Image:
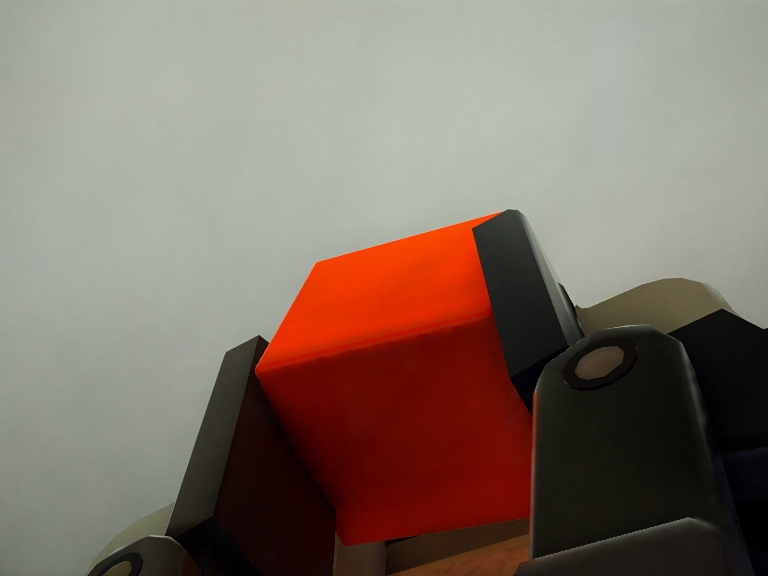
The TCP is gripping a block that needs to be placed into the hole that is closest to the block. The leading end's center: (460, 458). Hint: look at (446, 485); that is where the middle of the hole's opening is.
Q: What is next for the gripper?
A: Swing the block's tail end 5° further from the camera, pivoting on its leading end. Roll it 11° anticlockwise, as seen from its tail end. Move the block 3.3 mm to the left. Then push it straight in.
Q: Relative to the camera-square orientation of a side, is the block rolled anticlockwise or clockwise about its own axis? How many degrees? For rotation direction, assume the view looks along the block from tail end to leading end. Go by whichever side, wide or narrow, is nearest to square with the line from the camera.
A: 19° clockwise
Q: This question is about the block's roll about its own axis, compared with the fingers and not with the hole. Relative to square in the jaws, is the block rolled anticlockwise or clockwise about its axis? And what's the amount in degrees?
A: 10° clockwise
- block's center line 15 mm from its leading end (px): (425, 372)
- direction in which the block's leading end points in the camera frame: [0.34, 0.86, 0.38]
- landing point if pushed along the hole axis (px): (467, 478)
